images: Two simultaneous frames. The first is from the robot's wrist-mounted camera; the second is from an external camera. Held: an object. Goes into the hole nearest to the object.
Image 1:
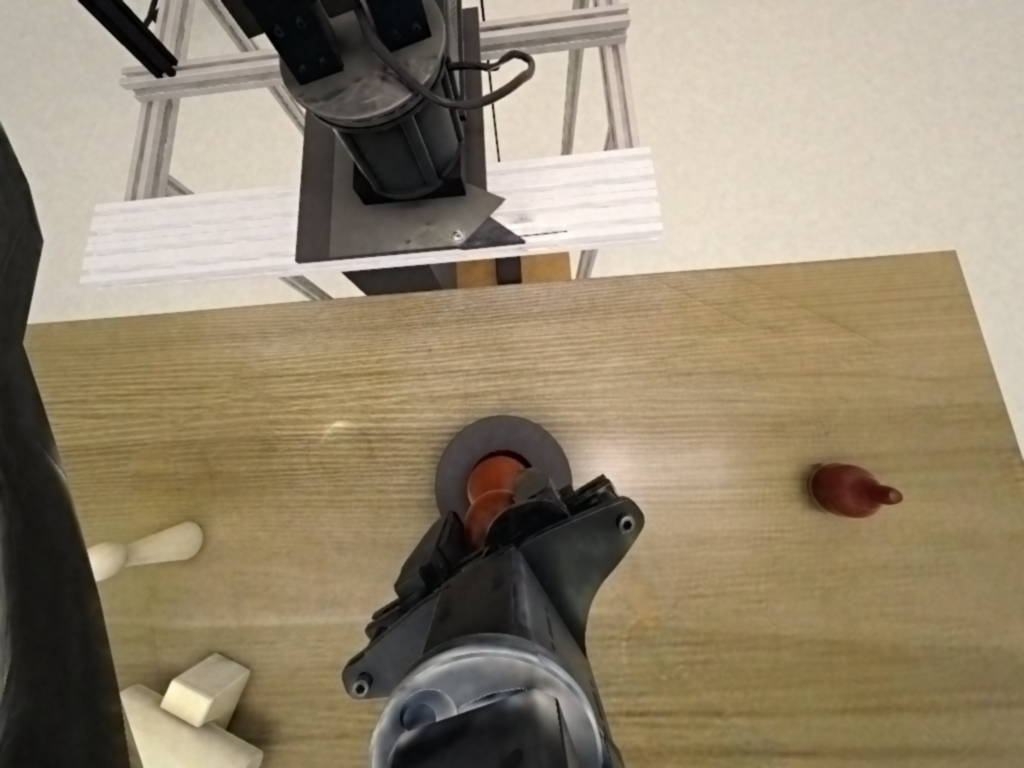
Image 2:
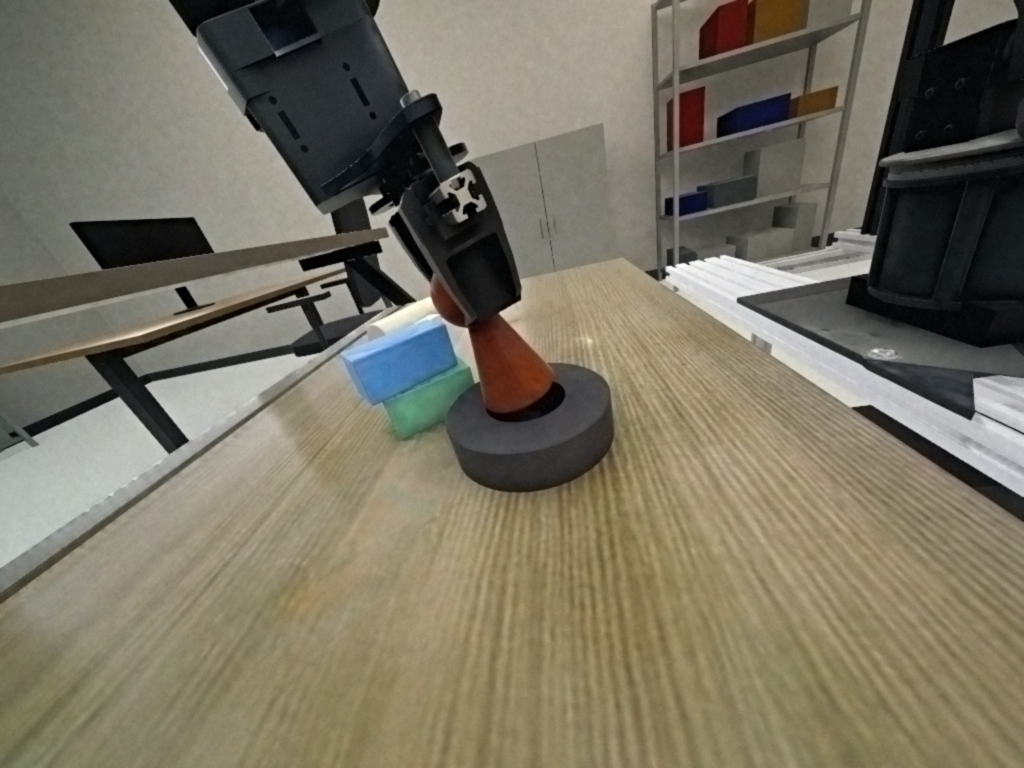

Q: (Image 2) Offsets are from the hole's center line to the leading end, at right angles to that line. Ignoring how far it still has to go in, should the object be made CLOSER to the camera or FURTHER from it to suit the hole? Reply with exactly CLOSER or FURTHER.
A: CLOSER
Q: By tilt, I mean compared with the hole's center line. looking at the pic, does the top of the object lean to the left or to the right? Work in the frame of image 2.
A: left
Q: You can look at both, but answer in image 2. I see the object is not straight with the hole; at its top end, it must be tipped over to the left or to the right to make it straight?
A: It must be tipped to the right.
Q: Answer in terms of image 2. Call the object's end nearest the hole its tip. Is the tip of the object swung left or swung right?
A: It's swung right.
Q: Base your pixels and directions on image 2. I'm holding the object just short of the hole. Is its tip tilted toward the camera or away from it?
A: Away from the camera.
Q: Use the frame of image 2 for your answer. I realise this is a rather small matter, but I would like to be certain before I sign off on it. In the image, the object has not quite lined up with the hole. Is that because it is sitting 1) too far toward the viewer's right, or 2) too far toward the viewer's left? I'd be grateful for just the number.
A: 2
